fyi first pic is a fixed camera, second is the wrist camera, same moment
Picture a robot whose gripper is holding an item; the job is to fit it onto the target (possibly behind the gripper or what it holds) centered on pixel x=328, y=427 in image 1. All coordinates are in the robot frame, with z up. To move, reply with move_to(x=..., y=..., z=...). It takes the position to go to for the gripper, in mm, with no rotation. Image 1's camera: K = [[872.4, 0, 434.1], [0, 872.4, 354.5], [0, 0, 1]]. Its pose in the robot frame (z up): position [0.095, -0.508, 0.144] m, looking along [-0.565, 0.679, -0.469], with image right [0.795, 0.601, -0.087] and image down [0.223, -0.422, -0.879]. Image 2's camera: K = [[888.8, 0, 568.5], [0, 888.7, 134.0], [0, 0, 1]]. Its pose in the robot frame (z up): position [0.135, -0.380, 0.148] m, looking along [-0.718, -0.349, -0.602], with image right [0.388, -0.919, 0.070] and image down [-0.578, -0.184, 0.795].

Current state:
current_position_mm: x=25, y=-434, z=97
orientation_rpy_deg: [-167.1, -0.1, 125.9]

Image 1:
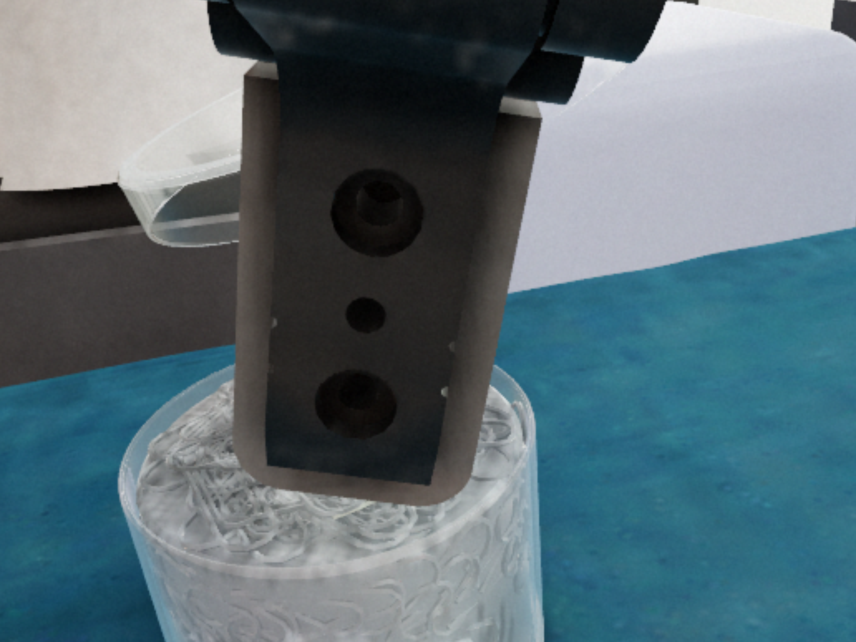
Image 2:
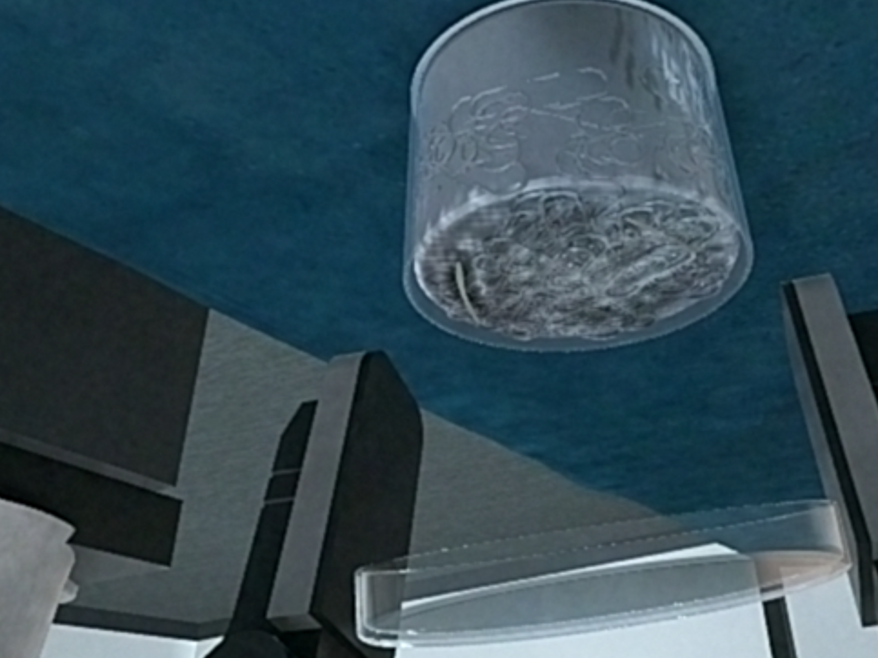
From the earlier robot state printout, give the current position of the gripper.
x=25, y=-434, z=97
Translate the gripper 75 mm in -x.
move_to(x=-50, y=-434, z=97)
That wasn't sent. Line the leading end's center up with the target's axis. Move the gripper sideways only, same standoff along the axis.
move_to(x=13, y=-440, z=97)
